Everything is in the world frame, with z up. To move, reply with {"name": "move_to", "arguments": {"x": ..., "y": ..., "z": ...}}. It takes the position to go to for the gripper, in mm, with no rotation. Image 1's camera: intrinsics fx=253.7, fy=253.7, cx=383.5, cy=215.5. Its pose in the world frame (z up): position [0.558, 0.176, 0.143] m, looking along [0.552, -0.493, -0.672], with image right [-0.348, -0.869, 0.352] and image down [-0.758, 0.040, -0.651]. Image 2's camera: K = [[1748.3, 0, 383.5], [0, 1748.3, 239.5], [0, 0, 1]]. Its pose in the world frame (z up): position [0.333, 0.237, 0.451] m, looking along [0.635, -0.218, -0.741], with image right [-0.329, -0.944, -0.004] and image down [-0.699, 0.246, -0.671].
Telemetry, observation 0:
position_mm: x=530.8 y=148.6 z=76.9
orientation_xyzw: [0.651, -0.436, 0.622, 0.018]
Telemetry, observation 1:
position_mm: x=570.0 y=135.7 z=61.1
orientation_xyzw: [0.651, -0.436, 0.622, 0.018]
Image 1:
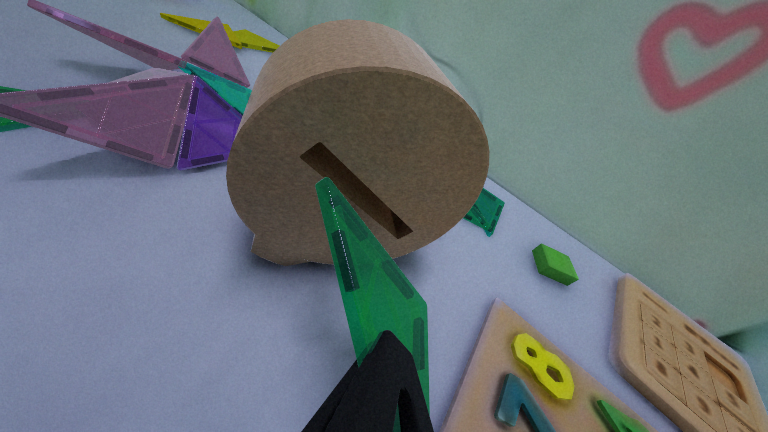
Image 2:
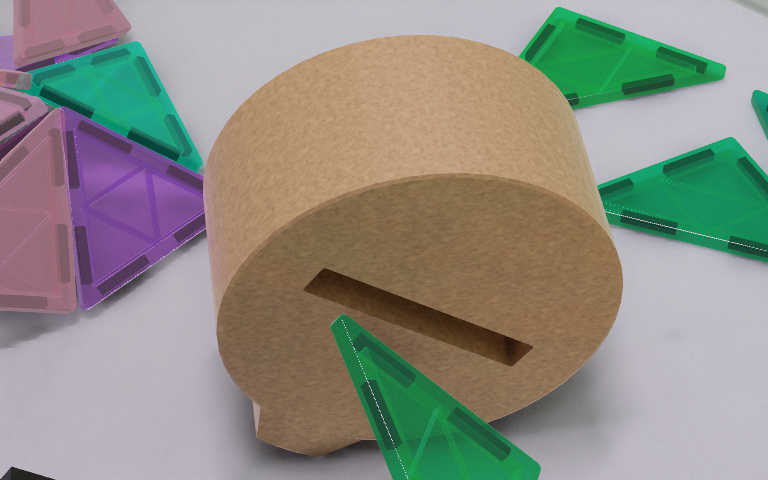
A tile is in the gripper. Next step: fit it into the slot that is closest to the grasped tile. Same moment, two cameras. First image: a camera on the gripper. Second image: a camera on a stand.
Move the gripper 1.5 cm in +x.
{"name": "move_to", "arguments": {"x": 585.0, "y": 135.7, "z": 61.1}}
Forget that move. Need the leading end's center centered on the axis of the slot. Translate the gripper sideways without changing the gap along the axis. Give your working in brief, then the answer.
Now at x=570.0 y=135.7 z=61.1
Move by x=0.1 y=0.3 z=-0.4
x: 570.0 + 0.1 = 570.1
y: 135.7 + 0.3 = 136.0
z: 61.1 - 0.4 = 60.7
Final answer: {"name": "move_to", "arguments": {"x": 570.1, "y": 136.0, "z": 60.7}}
